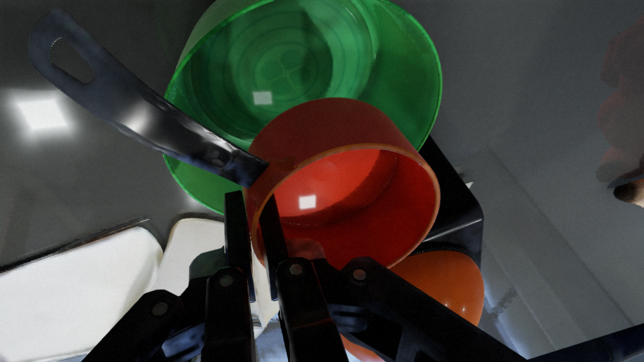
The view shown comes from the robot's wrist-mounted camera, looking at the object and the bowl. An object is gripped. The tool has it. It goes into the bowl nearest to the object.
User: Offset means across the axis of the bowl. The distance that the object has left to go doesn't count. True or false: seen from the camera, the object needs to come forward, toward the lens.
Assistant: True
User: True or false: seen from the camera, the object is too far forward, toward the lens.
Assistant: False
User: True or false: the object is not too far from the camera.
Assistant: False
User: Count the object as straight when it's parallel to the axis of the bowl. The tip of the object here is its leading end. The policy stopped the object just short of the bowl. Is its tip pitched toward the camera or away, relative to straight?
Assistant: Its tip is pitched away from the camera.
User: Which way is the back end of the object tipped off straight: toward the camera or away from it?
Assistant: The back end is tipped toward the camera.
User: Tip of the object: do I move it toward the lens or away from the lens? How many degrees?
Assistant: Toward the lens, 7°
